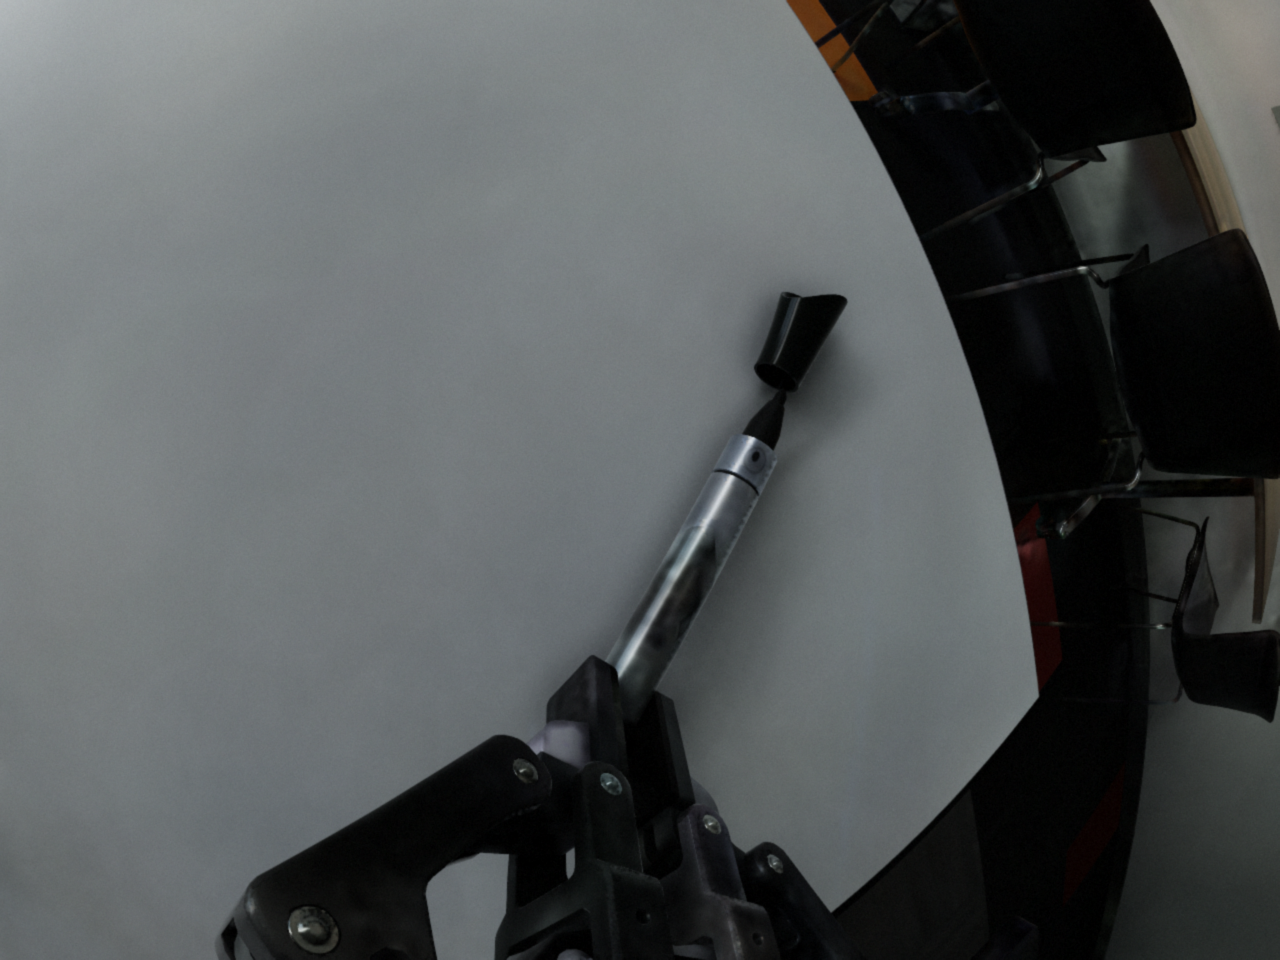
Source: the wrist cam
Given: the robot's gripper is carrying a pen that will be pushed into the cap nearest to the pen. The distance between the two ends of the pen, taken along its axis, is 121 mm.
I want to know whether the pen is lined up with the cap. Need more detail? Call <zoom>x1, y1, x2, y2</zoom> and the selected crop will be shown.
<zoom>750, 340, 860, 450</zoom>
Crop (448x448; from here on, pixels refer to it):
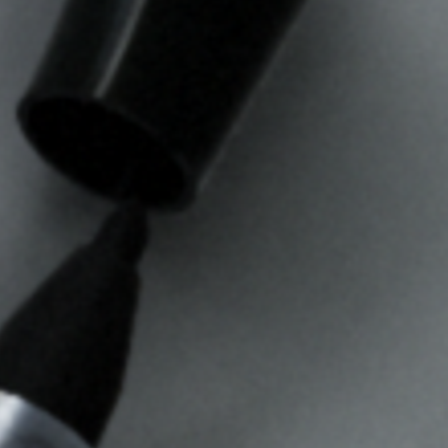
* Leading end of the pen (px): (138, 203)
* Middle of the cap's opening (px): (106, 152)
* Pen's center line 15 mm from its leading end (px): (62, 355)
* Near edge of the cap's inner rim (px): (124, 115)
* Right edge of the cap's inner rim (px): (184, 194)
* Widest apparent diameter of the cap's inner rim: 175 px
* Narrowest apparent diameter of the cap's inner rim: 78 px
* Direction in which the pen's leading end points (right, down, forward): [0.49, -0.82, 0.31]
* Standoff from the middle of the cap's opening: 2.7 mm
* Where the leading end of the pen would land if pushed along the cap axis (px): (153, 176)

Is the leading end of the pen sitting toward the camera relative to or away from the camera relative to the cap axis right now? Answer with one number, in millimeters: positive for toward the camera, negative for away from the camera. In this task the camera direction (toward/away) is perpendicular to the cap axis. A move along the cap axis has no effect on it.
0.2

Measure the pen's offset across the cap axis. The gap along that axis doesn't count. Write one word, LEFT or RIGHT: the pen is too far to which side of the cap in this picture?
RIGHT

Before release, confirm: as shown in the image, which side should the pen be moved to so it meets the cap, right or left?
Left

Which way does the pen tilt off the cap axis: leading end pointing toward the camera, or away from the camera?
Away

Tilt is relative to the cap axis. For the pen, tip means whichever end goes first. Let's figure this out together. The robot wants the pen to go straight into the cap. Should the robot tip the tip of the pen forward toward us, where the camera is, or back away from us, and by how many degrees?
Forward toward us, 7 degrees.
